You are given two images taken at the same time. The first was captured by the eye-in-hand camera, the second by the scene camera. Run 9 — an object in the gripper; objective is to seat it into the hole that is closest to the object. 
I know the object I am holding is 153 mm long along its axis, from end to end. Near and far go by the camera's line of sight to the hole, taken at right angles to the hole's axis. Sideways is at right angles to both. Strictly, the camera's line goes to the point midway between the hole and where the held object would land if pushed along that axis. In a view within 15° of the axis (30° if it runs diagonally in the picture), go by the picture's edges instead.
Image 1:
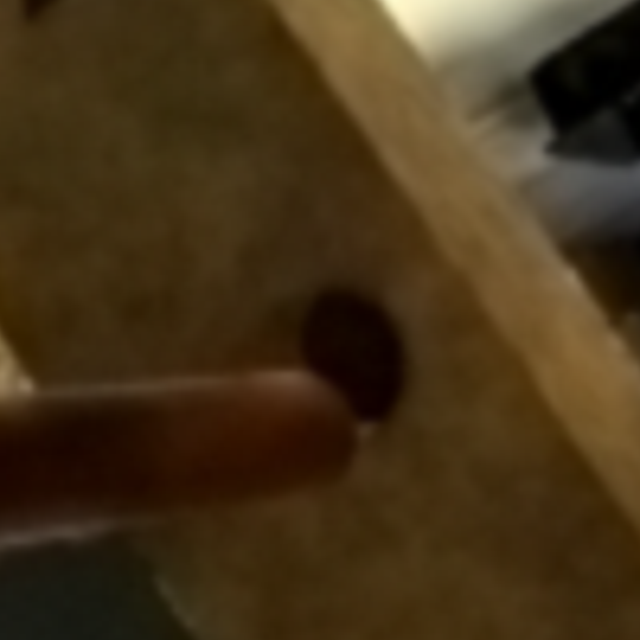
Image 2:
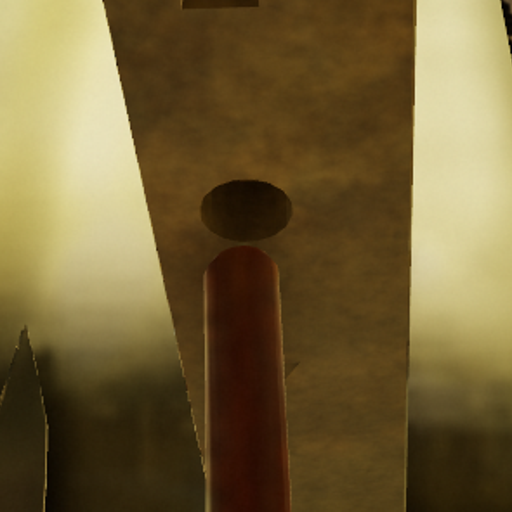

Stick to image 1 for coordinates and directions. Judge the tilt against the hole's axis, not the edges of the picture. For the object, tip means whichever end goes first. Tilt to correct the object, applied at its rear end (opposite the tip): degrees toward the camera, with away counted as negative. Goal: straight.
4°
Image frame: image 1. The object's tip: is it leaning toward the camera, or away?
toward
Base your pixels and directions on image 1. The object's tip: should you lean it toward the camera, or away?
away
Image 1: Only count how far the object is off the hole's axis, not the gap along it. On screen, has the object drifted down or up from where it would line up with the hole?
Down
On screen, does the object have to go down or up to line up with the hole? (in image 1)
Up
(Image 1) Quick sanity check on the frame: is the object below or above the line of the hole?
Below
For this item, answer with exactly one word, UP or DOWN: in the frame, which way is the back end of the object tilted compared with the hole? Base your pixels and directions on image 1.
UP
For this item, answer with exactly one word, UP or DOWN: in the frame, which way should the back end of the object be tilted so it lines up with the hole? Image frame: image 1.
DOWN
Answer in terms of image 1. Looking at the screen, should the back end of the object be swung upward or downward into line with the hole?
downward
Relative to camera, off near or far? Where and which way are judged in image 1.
Near
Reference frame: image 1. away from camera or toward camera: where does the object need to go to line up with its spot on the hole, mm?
away from camera, 1 mm
